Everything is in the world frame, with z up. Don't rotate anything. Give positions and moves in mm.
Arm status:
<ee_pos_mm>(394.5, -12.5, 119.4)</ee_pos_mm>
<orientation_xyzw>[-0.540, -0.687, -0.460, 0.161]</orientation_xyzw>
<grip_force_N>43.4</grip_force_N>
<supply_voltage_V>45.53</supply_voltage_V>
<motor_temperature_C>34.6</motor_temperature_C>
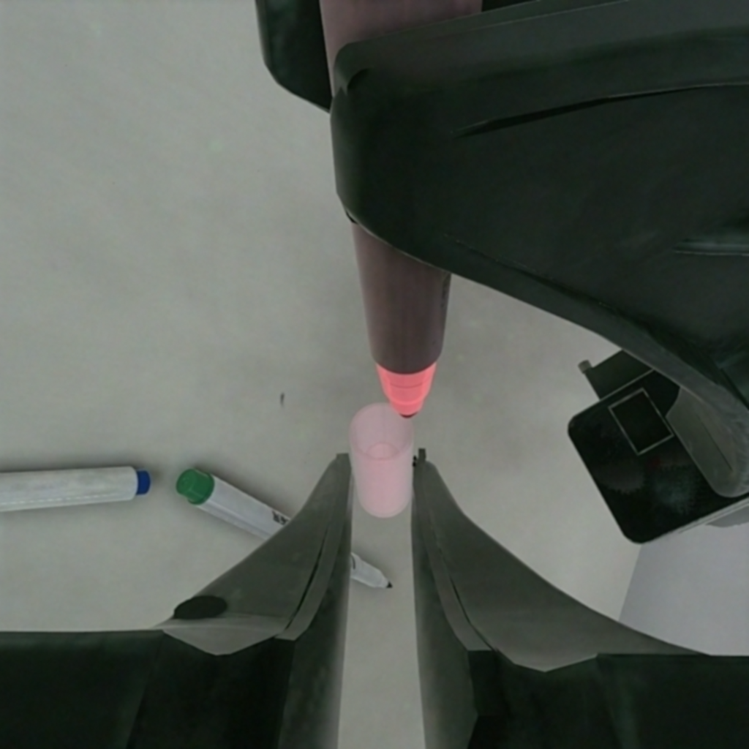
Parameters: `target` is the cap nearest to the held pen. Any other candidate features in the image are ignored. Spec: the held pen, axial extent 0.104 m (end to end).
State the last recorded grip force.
43.4 N
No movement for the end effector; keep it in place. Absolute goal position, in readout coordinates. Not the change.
(394.5, -12.5, 119.4)
